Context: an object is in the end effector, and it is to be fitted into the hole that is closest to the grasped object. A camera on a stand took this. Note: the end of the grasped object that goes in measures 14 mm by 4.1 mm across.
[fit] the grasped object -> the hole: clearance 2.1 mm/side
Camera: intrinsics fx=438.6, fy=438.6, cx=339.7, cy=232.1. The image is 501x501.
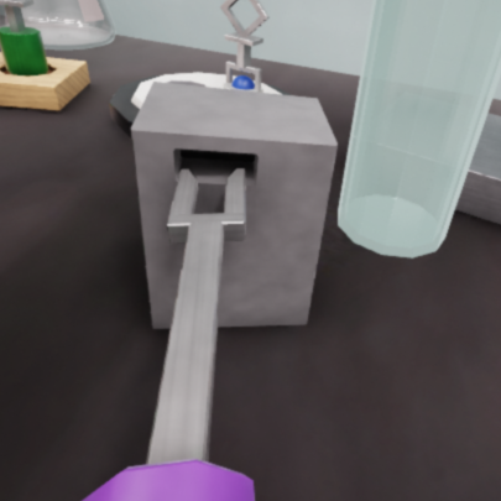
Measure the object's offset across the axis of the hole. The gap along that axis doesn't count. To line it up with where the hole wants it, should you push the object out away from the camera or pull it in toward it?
Pull in
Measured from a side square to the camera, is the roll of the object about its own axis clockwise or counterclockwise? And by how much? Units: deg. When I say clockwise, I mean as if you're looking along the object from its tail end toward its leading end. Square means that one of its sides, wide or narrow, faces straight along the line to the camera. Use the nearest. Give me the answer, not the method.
11 deg counterclockwise
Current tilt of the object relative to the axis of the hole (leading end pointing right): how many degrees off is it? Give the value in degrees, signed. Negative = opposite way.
1
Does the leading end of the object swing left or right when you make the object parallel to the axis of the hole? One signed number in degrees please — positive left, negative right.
1
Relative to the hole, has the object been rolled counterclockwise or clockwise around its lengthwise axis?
counterclockwise
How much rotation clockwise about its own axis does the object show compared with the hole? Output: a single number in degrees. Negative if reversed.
-5
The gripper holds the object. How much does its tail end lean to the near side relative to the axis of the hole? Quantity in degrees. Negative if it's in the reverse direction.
0
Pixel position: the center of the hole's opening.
(216, 168)
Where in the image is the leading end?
(213, 176)
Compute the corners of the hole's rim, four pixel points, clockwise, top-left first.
(173, 148), (258, 154), (256, 186), (175, 181)
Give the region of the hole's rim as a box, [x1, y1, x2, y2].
[173, 148, 258, 186]
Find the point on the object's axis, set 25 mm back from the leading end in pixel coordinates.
(205, 242)
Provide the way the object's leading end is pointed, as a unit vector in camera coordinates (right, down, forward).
[-0.17, -0.58, 0.80]
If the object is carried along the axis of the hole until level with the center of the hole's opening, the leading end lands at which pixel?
(214, 174)
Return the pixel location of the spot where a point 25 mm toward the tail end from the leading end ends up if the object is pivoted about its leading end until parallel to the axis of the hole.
(208, 241)
